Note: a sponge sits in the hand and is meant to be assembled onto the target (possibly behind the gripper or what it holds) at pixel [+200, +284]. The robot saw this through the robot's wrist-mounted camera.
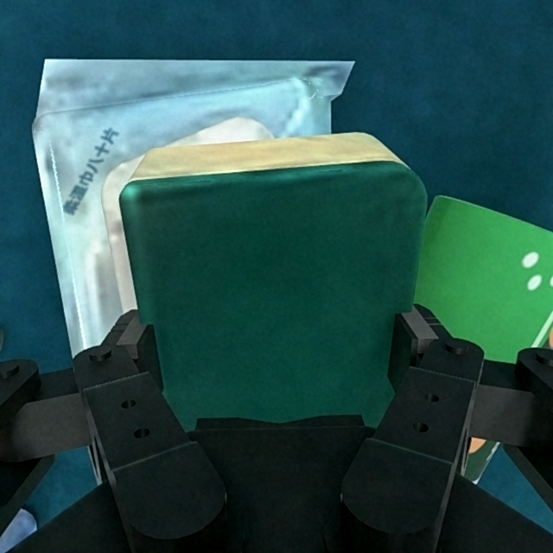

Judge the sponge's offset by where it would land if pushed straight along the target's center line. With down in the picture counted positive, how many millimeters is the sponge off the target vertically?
-2.4 mm
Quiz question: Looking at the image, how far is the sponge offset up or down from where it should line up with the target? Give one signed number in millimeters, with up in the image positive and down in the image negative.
+2.4 mm
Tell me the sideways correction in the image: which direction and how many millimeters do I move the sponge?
Left, 26.4 mm
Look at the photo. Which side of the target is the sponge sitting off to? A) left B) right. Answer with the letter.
B
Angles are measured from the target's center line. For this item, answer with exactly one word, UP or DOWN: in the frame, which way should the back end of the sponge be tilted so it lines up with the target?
UP
